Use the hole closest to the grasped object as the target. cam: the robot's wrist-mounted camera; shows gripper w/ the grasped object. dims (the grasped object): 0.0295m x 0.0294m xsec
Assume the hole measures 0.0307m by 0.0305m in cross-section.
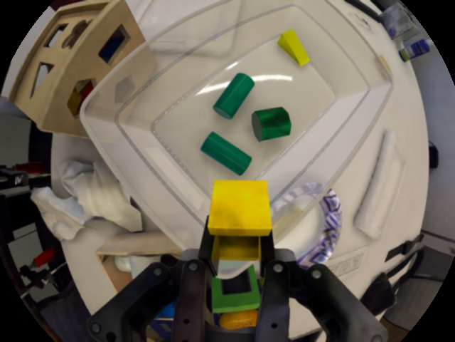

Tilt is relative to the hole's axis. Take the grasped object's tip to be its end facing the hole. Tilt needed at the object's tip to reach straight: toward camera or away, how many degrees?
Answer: Toward, 13°
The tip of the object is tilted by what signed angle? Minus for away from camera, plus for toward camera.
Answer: -13°
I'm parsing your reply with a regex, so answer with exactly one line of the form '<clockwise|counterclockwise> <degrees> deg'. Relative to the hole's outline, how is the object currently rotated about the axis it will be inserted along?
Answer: clockwise 9 deg
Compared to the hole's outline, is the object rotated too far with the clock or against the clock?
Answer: with
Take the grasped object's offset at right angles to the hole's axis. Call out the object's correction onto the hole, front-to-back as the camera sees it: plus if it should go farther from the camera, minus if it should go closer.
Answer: -4.4 mm
